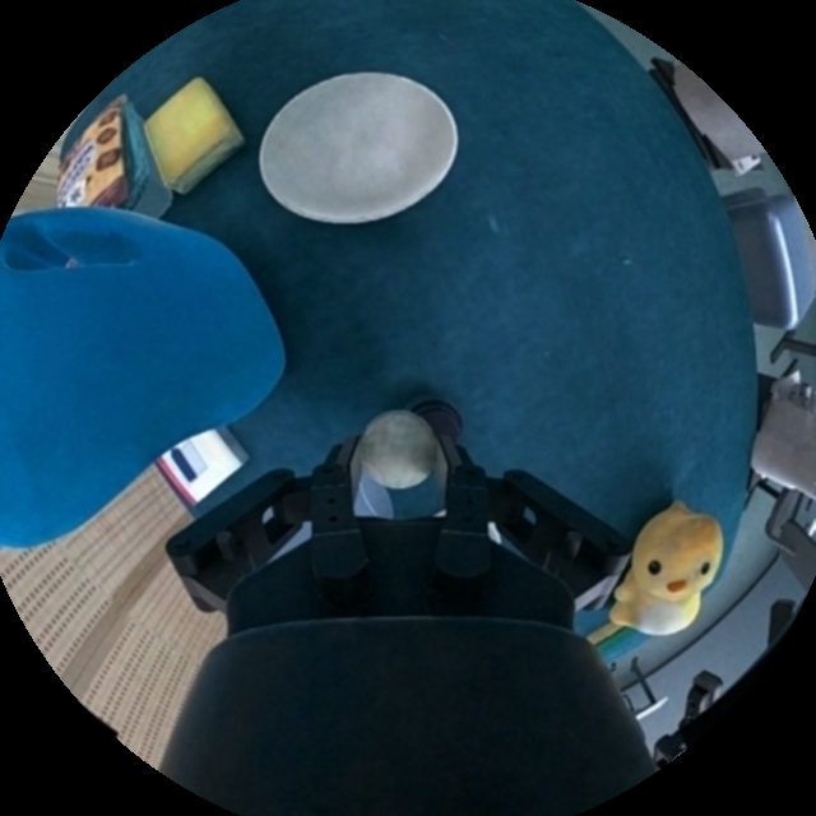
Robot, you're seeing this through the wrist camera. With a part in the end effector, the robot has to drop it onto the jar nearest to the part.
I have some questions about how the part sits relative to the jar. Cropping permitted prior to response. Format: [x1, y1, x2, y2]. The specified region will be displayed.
[290, 320, 510, 540]
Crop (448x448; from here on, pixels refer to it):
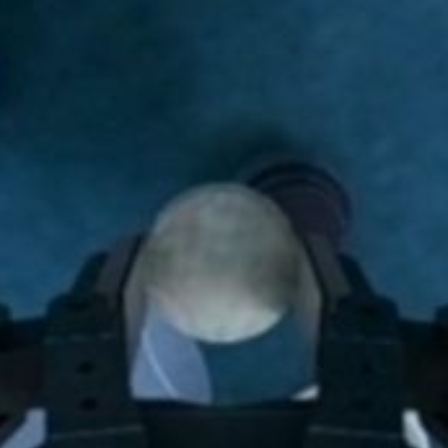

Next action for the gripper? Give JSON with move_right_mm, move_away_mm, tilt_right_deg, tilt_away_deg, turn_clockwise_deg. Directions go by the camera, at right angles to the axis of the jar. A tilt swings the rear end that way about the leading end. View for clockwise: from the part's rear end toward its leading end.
{"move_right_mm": 21.6, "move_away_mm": 7.9, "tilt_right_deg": -2, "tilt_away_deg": 8, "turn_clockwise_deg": 0}

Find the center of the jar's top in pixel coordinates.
(295, 233)

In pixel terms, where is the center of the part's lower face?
(221, 257)

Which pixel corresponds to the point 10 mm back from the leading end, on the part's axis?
(221, 268)

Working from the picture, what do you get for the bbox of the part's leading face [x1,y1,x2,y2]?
[146, 183, 297, 327]

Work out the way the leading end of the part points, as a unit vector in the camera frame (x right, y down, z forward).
[-0.03, -0.15, 0.99]

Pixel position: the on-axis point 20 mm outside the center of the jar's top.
(302, 260)

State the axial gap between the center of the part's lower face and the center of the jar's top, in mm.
29.3 mm

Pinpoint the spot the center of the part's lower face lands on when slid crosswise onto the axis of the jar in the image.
(305, 274)

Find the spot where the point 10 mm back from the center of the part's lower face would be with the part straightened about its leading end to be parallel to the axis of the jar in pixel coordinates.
(221, 274)

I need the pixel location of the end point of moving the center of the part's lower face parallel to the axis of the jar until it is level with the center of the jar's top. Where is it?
(223, 218)
